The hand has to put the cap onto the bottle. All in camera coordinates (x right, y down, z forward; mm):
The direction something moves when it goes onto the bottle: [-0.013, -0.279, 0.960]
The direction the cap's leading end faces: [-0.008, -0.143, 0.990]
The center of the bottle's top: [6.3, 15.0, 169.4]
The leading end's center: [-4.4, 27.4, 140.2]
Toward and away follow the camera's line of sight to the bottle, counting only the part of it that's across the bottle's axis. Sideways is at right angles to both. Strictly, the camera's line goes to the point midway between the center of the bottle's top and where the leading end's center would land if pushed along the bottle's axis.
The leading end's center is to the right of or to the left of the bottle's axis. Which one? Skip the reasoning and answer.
Left
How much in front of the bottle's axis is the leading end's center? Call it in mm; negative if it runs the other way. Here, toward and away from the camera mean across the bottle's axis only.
-3.3
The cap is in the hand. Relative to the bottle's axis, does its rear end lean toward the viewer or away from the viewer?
Toward
